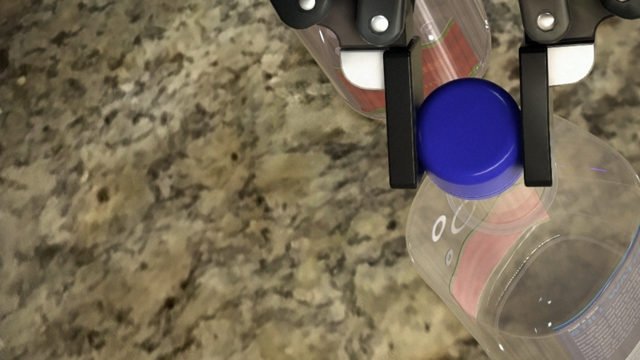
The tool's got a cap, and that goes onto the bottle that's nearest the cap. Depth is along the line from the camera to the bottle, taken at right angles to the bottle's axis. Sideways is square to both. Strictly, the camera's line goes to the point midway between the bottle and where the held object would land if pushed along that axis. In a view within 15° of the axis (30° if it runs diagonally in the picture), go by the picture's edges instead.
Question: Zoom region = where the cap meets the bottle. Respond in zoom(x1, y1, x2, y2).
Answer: zoom(340, 50, 540, 250)
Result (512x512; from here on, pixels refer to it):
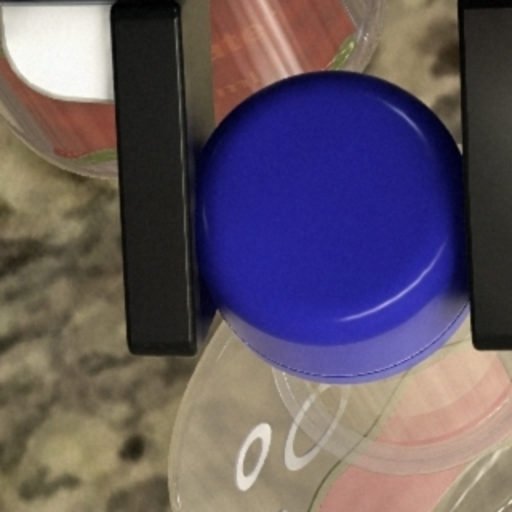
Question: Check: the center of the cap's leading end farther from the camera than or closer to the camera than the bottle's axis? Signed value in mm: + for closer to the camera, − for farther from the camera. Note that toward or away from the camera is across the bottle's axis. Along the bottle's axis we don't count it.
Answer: -3
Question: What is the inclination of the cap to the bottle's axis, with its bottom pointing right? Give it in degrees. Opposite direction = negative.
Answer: -1
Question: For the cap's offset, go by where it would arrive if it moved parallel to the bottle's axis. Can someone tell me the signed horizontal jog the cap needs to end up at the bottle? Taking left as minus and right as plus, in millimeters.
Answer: +1 mm
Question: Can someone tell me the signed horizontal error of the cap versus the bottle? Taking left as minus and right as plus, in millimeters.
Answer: -1 mm
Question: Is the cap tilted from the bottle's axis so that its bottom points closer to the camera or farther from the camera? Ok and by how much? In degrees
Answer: 8° farther
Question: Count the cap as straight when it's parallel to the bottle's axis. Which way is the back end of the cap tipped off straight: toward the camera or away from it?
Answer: The back end is tipped toward the camera.
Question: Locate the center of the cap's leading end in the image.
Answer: (346, 246)
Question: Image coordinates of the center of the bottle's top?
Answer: (375, 269)
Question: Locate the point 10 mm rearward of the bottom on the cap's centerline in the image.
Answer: (335, 223)
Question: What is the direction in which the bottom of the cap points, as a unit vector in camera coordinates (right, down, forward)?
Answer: [0.20, 0.22, 0.95]
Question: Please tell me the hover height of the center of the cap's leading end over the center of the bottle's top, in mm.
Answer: 3
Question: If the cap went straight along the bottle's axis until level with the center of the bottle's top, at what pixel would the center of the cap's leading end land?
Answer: (352, 256)
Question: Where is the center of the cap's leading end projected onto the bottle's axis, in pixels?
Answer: (369, 259)
